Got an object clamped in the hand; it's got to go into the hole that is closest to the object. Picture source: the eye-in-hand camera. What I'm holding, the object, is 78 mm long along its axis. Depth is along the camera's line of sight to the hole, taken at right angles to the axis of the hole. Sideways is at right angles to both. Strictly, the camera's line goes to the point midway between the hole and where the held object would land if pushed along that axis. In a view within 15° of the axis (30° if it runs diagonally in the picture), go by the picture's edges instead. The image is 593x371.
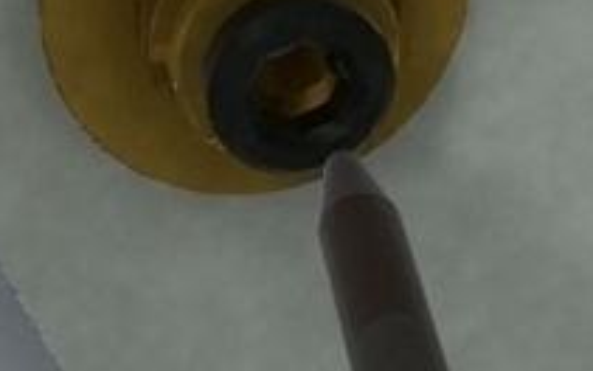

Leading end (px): (342, 164)
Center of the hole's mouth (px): (304, 95)
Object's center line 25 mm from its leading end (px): (386, 324)
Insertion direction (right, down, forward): [-0.24, -0.36, 0.90]
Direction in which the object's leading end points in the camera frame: [-0.14, -0.42, 0.90]
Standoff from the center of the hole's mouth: 2.1 mm
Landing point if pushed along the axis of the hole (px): (337, 154)
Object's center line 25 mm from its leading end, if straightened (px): (415, 307)
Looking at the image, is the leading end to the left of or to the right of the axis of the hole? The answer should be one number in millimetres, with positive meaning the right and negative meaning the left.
0.2
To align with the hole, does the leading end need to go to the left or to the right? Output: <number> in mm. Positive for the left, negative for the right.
0.2
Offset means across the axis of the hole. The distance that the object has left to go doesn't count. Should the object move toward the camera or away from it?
toward
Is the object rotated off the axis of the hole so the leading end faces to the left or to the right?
Right
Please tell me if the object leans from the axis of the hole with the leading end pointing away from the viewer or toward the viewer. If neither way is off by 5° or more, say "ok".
ok
